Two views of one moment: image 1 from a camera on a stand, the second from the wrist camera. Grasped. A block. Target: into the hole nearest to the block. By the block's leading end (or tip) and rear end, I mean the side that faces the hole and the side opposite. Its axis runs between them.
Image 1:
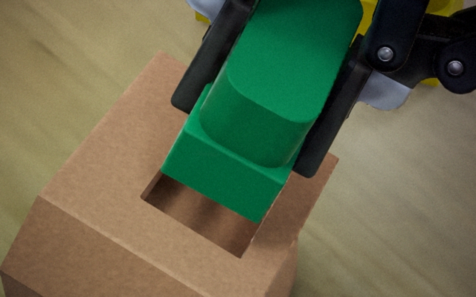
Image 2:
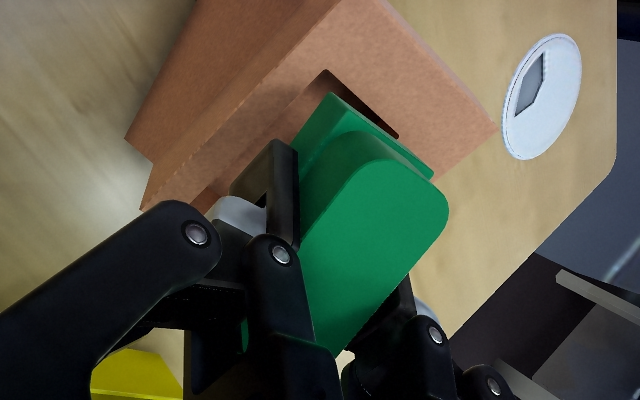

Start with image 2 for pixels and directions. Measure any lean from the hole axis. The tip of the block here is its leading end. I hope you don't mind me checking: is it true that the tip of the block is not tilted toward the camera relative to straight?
Yes

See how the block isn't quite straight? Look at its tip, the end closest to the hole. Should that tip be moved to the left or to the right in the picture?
Right

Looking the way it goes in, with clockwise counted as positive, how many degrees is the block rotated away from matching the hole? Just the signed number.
-5

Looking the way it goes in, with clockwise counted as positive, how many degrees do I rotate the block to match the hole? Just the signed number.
+5

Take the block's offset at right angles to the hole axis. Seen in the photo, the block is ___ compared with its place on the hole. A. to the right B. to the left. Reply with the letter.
A
